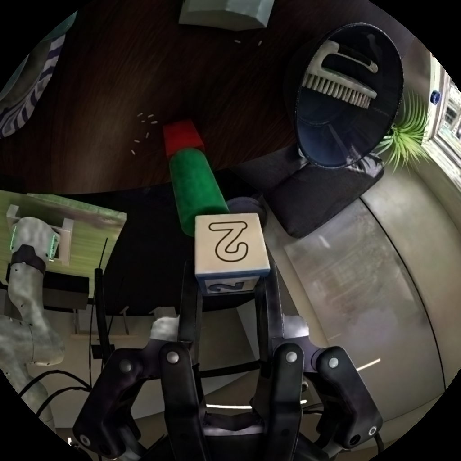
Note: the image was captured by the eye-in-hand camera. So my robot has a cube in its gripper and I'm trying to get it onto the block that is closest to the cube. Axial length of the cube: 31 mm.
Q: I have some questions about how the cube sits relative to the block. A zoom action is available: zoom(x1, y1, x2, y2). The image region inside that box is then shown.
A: zoom(160, 170, 290, 300)
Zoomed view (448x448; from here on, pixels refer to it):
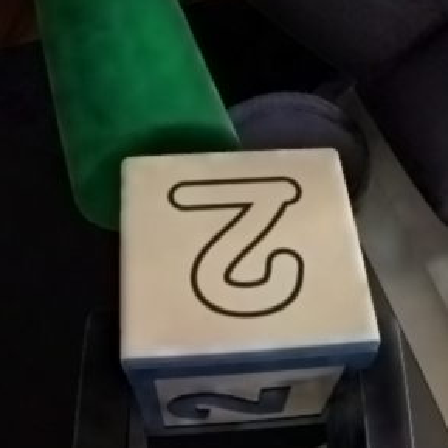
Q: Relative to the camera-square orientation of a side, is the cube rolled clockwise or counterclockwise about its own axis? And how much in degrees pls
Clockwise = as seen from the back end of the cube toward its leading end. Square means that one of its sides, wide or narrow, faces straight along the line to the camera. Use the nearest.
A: clockwise, 5 degrees
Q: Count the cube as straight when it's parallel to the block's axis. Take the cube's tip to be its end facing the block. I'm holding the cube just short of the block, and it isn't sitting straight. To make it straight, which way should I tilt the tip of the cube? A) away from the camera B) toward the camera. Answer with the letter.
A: B
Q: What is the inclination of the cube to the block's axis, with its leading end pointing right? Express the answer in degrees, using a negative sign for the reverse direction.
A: 13
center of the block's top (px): [161, 183]
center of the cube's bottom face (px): [227, 211]
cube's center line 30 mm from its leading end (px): [246, 394]
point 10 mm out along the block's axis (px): [178, 233]
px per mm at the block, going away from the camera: 3.6
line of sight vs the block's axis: 54 degrees
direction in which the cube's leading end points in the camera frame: [-0.10, -0.82, 0.57]
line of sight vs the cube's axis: 55 degrees
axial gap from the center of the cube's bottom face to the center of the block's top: 8.8 mm
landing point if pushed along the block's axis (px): [210, 169]
